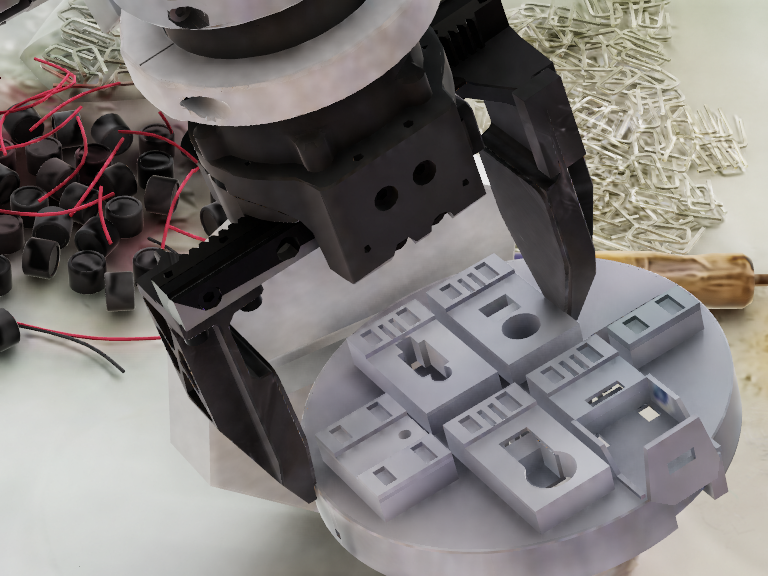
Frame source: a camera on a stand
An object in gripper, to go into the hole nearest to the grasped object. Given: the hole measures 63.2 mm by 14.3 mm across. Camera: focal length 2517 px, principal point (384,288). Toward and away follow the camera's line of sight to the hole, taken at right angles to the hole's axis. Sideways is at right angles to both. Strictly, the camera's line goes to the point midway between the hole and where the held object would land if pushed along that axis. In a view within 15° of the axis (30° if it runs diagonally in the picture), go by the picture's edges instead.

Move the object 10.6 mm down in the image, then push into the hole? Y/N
No. Tilt the object's back end 10° away from the camera, pivoting on its leading end. Roll it 11° clockwise, as seen from its back end. Then make that move, and guide it straight in.

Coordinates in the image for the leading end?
(404,317)

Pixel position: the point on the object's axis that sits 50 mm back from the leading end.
(511,409)

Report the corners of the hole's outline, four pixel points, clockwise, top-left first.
(264,362), (467,274), (464,316), (264,404)

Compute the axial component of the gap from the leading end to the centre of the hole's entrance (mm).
4.2 mm

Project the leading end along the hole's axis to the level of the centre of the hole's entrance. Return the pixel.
(395,308)
